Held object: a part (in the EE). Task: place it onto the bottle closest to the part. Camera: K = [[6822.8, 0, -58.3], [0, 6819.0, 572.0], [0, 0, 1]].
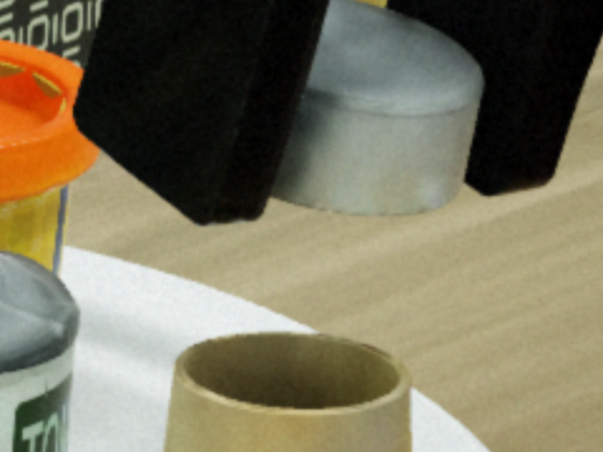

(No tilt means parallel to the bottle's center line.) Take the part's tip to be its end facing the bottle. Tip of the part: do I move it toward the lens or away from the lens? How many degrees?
Toward the lens, 4°
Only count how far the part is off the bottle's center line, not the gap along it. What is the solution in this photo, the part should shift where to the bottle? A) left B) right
A
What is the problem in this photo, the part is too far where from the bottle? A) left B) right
B
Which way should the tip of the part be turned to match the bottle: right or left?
Right
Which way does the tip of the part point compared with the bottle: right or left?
Left
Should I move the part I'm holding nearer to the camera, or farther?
I should move it nearer.
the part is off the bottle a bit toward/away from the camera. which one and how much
away, 9 mm
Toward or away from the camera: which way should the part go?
Toward the camera
